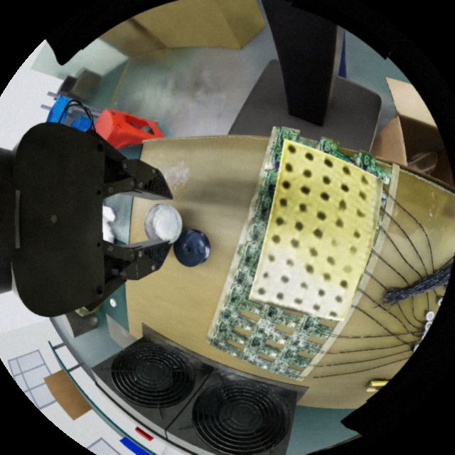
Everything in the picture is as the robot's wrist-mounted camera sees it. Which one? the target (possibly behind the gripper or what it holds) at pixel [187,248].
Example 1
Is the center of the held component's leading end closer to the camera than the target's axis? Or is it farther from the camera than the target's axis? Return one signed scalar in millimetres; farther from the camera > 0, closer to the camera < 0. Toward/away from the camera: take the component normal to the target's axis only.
24.4
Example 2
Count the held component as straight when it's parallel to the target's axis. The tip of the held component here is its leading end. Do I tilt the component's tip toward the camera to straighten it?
Yes.
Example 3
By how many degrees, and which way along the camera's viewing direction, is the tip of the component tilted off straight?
10° away from the camera
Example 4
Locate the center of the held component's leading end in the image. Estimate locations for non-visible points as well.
(164,224)
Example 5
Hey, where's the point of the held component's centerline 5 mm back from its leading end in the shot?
(161,225)
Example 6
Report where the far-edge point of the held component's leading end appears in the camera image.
(147,227)
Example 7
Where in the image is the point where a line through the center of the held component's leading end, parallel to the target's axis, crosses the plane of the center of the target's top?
(167,224)
